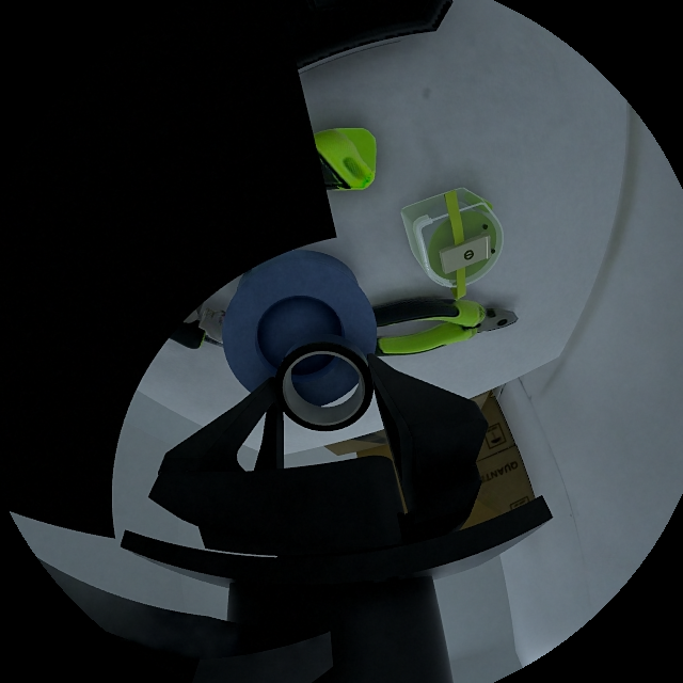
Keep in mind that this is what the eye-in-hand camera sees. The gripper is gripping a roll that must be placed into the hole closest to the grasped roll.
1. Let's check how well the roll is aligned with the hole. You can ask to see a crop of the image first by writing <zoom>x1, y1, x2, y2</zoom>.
<zoom>140, 210, 390, 460</zoom>
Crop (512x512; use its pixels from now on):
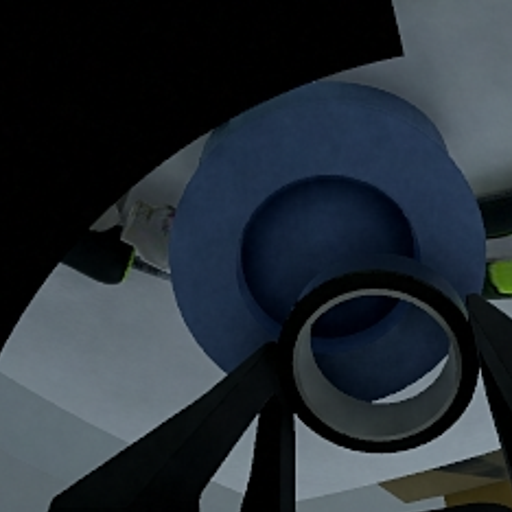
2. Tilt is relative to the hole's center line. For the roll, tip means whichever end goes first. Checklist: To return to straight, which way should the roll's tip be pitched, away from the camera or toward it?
The tip should be pitched 4° toward the camera.
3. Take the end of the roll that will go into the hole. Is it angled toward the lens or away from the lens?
Away from the lens
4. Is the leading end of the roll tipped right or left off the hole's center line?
right
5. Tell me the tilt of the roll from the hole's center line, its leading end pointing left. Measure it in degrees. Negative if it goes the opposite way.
-8
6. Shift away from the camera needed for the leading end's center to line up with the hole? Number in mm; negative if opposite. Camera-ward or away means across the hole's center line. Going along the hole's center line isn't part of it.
-21.6
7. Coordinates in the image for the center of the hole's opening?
(328, 268)
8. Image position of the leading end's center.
(379, 342)
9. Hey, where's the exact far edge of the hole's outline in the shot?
(345, 351)
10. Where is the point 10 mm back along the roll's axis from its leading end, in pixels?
(378, 356)
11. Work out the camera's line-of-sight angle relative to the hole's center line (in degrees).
17
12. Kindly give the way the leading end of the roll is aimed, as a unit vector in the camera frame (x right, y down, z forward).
[-0.02, -0.26, 0.97]
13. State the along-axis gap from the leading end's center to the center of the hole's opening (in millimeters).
6.5
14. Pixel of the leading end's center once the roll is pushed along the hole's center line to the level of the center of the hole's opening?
(377, 332)
